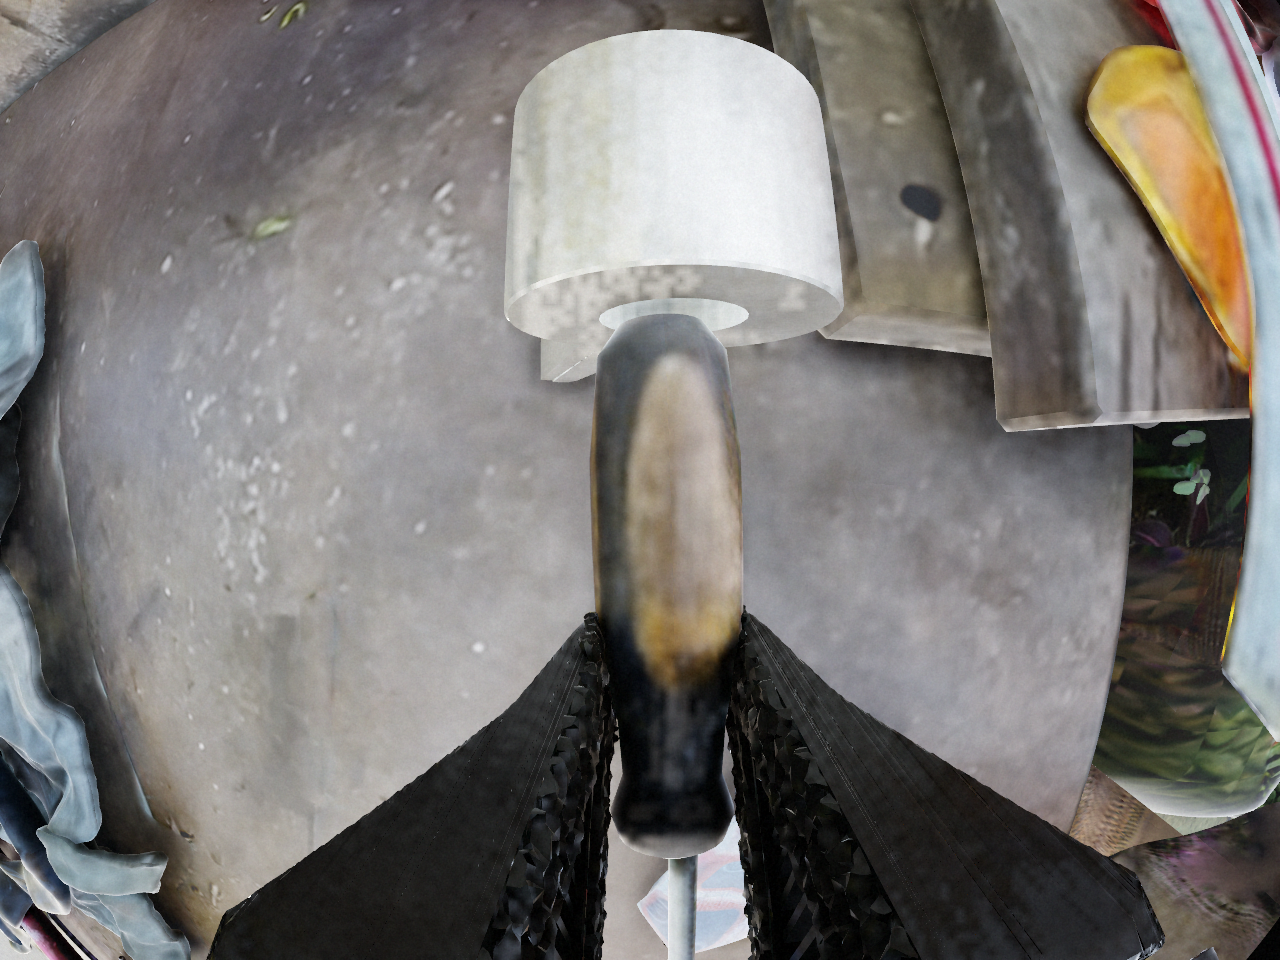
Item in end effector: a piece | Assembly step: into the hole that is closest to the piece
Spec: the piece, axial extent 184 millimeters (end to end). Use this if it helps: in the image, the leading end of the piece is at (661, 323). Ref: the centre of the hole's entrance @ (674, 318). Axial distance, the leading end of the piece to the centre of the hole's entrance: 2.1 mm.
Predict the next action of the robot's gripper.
Tilt the piece's rear end 6 degrees away from the camera, pivoting on its leading end. Move the piece 0.2 cm right and 0.6 cm away from the camera. Then guide it straight in.
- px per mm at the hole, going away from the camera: 1.4
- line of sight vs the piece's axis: 70 degrees
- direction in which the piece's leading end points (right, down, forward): [-0.02, -1.00, 0.07]
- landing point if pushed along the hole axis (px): (661, 310)
